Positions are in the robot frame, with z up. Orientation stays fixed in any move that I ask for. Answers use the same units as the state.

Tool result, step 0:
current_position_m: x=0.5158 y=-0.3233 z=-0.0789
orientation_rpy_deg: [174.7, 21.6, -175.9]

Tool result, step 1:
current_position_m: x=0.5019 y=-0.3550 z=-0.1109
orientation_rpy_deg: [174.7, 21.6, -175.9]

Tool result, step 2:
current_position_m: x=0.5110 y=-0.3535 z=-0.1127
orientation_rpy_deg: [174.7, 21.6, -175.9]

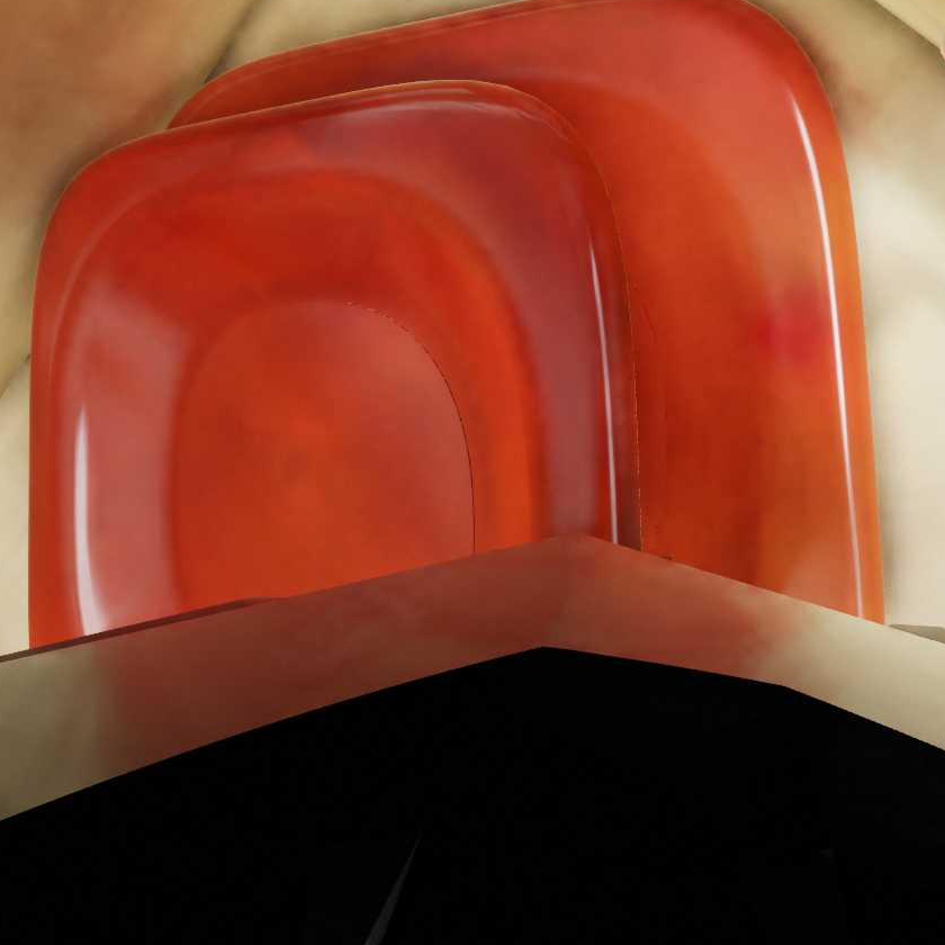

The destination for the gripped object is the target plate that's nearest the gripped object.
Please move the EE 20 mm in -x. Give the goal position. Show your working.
Now at x=0.5110 y=-0.3535 z=-0.1127
Move by x=-0.0200 y=0.0000 z=0.0000
x: 0.5110 - 0.0200 = 0.4910
y: -0.3535 + 0.0000 = -0.3535
z: -0.1127 + 0.0000 = -0.1127
Final answer: x=0.4910 y=-0.3535 z=-0.1127

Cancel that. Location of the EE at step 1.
x=0.5019 y=-0.3550 z=-0.1109

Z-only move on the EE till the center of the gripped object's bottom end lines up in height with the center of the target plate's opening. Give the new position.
x=0.5110 y=-0.3535 z=-0.1246
